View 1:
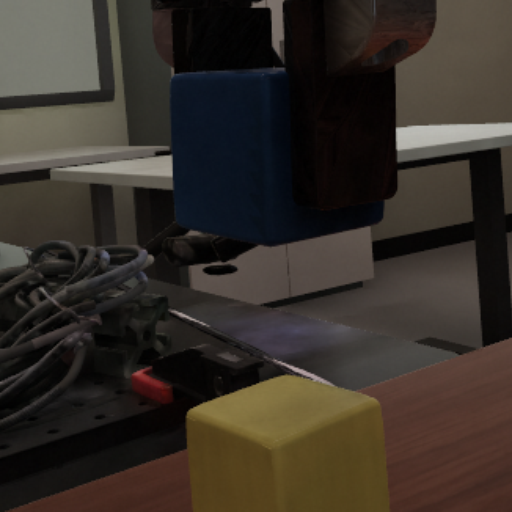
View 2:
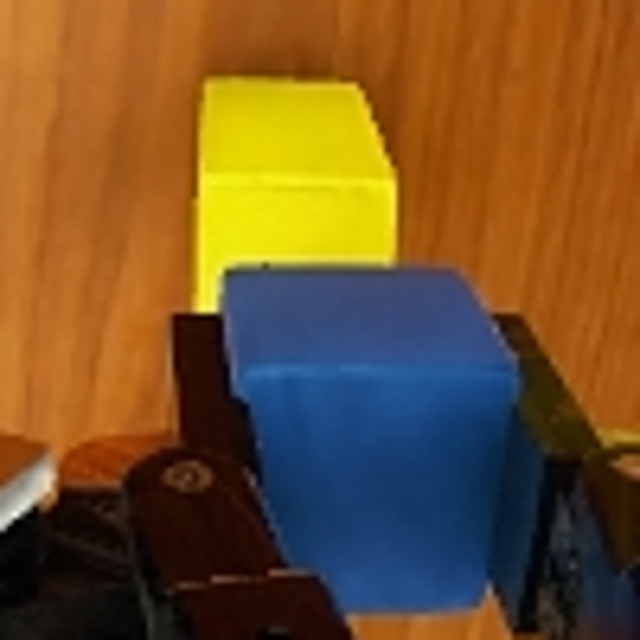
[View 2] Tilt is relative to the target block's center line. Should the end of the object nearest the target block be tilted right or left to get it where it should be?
right

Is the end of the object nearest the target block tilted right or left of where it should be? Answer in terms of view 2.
left

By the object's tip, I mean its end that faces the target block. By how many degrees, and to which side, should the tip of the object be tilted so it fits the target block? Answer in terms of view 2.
4° to the right

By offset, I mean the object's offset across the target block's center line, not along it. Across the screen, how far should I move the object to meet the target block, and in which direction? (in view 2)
3.0 mm to the left

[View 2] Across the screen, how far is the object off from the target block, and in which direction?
3.0 mm to the right

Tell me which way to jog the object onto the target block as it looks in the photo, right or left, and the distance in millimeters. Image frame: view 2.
Left, 3.0 millimeters
